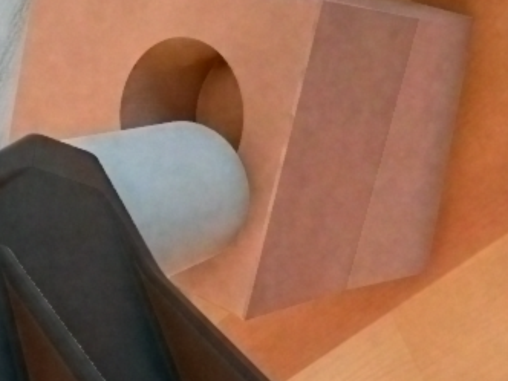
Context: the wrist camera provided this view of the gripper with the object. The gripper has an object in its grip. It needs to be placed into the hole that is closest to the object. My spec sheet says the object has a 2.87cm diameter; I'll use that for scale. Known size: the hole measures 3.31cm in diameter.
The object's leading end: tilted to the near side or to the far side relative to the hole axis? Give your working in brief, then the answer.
Leading end at (185,191)
20 mm back along its center line: (133,207)
If it were straight, that would be at (118,198)
The difference has a component of 13.2 px to the near side
At about 3.97 px/mm, that's 13.2 / 3.97 = 3.3 mm
Its tail end leans asin(3.3 / 20) = 9° that way, so its leading end points to the far side
So: Far side
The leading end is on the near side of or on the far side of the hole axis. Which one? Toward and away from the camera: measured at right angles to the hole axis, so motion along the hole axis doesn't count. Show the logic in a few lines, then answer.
Leading end at (185,191), hole at (178,116)
Gap along the axis ≈ 2.8 mm
Pushed straight in, it lands at (194,190)
Its miss has a component of 12.2 px to the near side
Scale that way ≈ 3.77 px/mm
Offset = 12.2 / 3.77 = 3.2 mm
So: Near side
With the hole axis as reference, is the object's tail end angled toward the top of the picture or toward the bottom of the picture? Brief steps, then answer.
Leading end at (185,191)
20 mm back along its center line: (133,207)
If it were straight, that would be at (118,198)
The difference has a component of 9.2 px toward the bottom of the picture
At about 5.37 px/mm, that's 9.2 / 5.37 = 1.7 mm
Its tail end leans asin(1.7 / 20) = 5° that way, so its leading end points toward the top of the picture
So: Down
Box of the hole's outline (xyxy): [119, 36, 243, 195]
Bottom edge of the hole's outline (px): (182,196)
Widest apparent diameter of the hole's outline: 159 px
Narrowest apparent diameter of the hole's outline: 123 px
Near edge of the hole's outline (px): (243,111)
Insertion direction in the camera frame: [0.65, -0.05, 0.76]
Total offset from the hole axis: 15.8 mm
